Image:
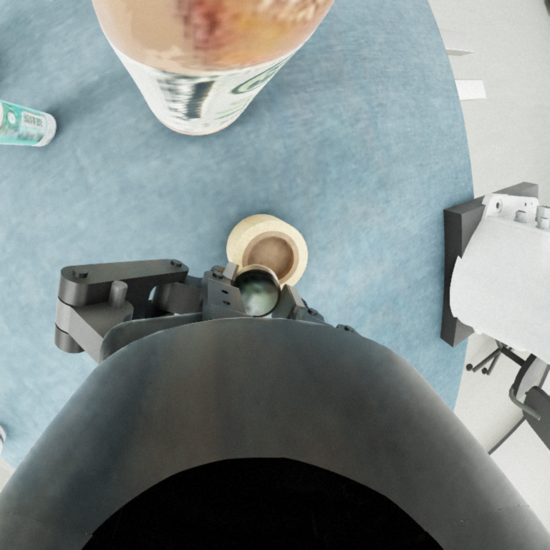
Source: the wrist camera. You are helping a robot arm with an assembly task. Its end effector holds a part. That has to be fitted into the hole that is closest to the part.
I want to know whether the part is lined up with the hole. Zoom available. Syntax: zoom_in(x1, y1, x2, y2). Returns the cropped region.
zoom_in(160, 190, 330, 360)
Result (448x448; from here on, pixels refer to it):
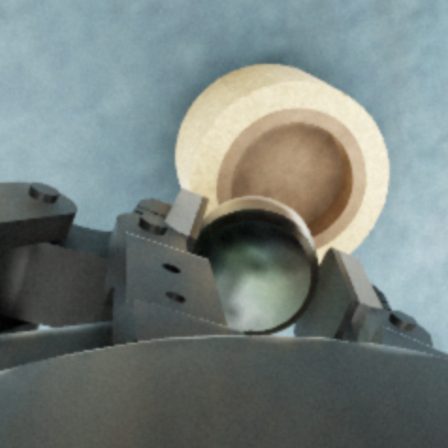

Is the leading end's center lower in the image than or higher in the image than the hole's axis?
lower

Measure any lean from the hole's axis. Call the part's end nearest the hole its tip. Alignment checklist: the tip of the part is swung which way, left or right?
right

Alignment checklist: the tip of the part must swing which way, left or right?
left

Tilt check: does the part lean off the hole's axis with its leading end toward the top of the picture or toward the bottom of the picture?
down

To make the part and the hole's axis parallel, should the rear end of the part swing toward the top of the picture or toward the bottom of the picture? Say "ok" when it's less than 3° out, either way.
down

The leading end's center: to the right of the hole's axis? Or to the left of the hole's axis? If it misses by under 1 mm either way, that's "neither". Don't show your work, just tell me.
left

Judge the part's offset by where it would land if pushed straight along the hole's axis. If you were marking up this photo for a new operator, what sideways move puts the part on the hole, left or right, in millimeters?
Right, 14.4 mm

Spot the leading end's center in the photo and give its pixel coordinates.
(251, 257)

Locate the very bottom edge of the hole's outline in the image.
(293, 243)

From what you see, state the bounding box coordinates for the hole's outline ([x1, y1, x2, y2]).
[231, 123, 352, 242]

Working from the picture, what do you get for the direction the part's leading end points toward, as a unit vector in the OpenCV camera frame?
[-0.08, -0.27, 0.96]

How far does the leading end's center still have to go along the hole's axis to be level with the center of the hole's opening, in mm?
15.4 mm

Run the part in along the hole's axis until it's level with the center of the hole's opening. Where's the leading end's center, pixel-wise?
(238, 234)

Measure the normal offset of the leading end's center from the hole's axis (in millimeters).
18.8 mm
